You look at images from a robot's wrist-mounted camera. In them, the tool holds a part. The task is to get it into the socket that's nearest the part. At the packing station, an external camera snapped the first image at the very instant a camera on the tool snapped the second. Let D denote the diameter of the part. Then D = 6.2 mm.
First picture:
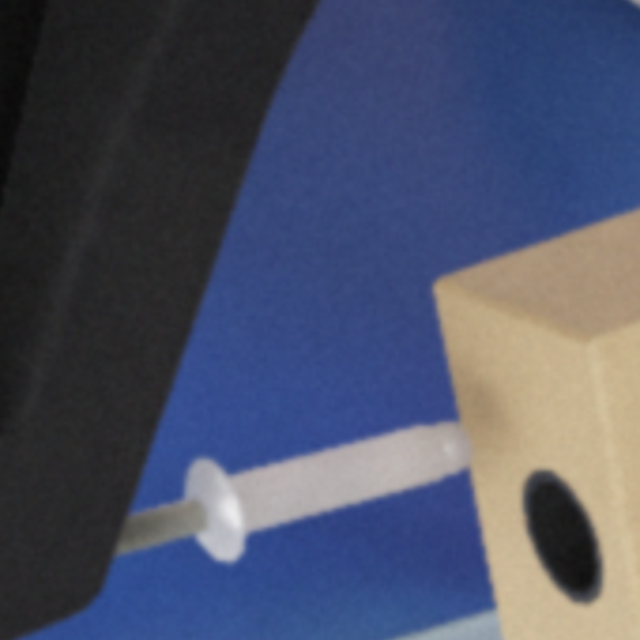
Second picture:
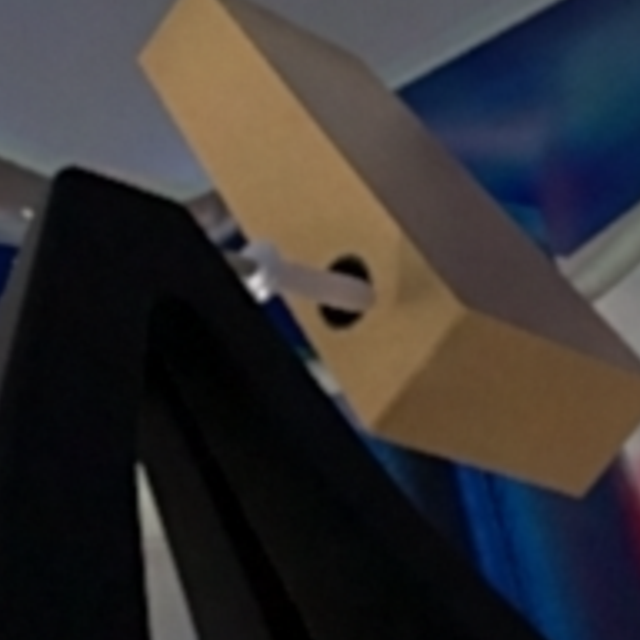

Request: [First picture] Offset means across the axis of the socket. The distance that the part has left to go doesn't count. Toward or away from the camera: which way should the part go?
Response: Toward the camera
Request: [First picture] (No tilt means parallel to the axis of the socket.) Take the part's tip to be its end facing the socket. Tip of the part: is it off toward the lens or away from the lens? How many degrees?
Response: Away from the lens, 4.0°
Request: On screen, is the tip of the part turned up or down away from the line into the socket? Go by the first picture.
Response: down
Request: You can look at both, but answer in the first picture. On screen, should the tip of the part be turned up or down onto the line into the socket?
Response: up
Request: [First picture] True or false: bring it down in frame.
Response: True
